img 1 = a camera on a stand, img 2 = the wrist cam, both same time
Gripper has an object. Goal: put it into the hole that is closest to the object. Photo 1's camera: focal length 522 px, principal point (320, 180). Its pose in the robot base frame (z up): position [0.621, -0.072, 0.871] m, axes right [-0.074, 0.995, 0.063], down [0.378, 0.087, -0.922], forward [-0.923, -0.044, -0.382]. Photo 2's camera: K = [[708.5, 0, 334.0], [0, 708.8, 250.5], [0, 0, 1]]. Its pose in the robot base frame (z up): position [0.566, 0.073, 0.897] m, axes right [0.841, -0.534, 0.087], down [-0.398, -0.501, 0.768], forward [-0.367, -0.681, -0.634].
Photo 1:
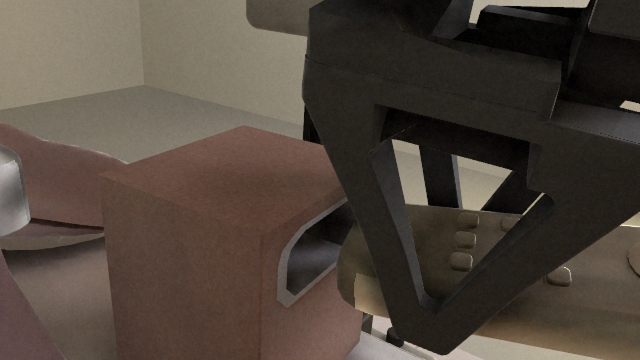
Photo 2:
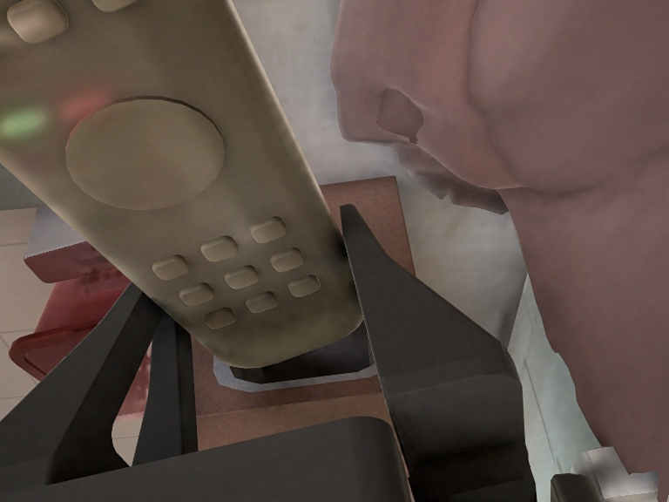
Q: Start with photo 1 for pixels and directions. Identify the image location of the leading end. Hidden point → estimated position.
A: (346, 248)
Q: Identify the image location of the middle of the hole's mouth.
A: (326, 242)
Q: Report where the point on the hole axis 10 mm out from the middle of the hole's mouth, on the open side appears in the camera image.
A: (354, 252)
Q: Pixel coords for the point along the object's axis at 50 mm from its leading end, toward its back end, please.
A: (514, 272)
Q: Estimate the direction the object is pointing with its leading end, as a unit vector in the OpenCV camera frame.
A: [-0.94, -0.09, 0.33]
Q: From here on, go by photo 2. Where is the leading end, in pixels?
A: (302, 334)
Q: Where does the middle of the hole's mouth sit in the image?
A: (307, 346)
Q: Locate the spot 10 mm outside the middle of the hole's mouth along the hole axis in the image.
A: (302, 327)
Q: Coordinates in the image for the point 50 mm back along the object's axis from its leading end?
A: (232, 240)
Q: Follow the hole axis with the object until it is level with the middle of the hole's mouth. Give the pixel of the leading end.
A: (305, 346)
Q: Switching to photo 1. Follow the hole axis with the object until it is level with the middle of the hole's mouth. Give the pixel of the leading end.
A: (327, 241)
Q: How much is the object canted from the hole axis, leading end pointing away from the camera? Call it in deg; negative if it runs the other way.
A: -6
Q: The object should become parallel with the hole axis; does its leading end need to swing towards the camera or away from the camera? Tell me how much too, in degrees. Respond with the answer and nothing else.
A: Away, 6°
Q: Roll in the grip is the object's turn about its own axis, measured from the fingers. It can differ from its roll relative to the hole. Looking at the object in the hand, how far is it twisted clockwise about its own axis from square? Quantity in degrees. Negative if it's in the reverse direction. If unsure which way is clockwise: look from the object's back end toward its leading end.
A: -5
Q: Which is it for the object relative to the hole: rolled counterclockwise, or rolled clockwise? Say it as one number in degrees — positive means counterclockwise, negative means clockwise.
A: 8
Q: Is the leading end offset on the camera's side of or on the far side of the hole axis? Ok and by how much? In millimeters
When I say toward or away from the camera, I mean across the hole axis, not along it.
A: Far side, 0.4 mm
